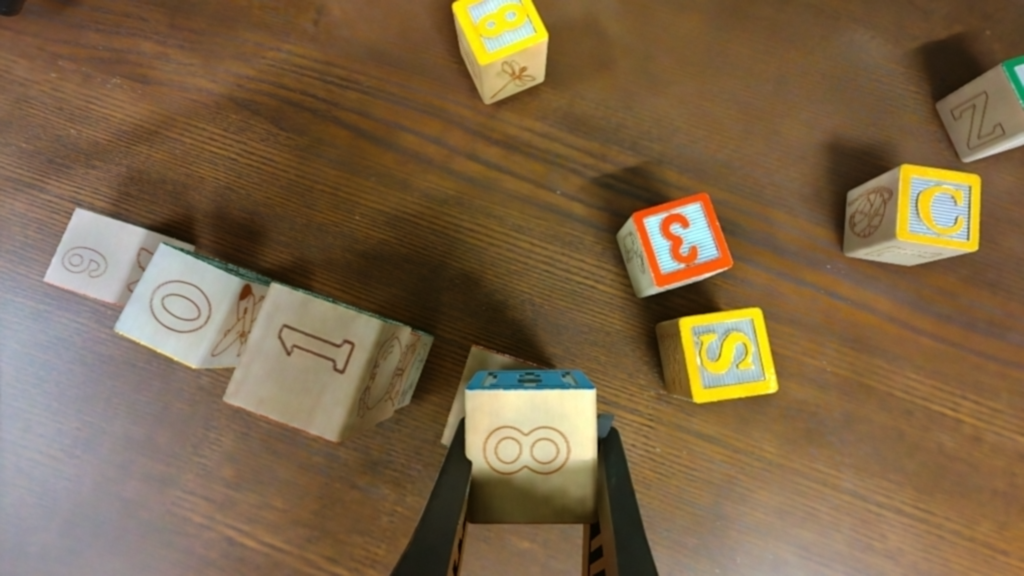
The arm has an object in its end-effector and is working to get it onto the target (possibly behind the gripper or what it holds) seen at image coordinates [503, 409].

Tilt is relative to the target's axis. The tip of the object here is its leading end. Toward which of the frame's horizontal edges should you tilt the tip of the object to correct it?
Toward the bottom edge
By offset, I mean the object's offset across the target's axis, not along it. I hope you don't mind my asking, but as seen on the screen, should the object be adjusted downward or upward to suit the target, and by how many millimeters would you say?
Upward, 3.5 mm
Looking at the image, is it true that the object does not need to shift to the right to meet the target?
Yes
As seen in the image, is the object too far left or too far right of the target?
Too far right
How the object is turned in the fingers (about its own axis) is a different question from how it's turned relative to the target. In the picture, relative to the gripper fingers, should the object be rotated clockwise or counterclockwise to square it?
It should be rotated clockwise.
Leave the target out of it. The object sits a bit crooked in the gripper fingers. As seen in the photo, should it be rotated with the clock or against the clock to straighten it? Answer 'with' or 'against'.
with
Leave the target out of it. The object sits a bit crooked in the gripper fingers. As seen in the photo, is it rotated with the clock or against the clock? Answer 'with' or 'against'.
against
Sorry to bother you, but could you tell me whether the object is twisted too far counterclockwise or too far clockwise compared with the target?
Counterclockwise
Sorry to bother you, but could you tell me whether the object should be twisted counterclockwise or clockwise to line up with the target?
Clockwise
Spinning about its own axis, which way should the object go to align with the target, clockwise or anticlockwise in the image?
It should go clockwise.
